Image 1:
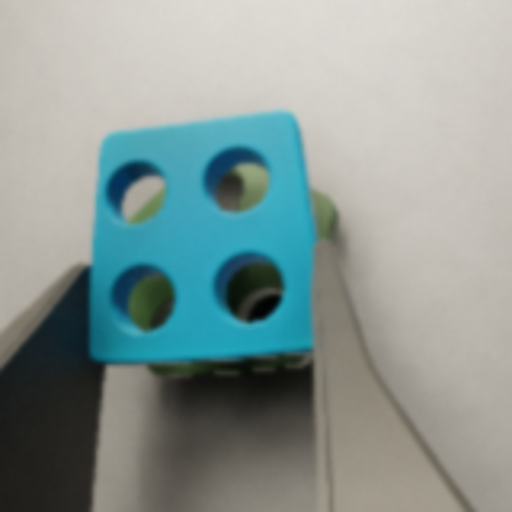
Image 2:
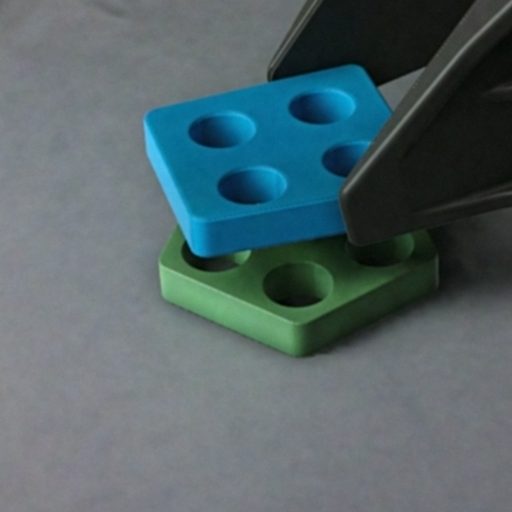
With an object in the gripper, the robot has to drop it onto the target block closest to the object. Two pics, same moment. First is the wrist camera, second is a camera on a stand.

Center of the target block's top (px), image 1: [217, 263]
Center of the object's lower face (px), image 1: [207, 244]
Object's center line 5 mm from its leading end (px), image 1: [200, 238]
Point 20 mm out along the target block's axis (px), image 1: [182, 243]
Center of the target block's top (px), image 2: [298, 230]
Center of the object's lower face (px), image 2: [284, 181]
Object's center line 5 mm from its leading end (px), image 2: [283, 158]
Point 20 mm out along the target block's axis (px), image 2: [293, 146]
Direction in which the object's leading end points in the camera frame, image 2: [0.04, 0.82, 0.56]
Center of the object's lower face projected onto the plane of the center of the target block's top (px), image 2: [287, 227]
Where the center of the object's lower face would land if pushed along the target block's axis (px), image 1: [225, 255]

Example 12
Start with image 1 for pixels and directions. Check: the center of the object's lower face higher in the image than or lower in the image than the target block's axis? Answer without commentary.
Higher

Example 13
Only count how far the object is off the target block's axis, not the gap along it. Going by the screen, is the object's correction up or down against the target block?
The correction is down on the screen.

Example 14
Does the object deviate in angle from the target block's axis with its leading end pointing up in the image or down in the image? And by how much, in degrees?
1 degree up

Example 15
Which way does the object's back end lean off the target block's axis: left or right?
Right

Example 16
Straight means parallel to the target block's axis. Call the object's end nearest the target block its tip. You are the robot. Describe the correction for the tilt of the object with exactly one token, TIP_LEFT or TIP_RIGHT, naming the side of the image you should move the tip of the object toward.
TIP_RIGHT

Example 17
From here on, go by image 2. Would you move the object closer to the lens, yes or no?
Yes
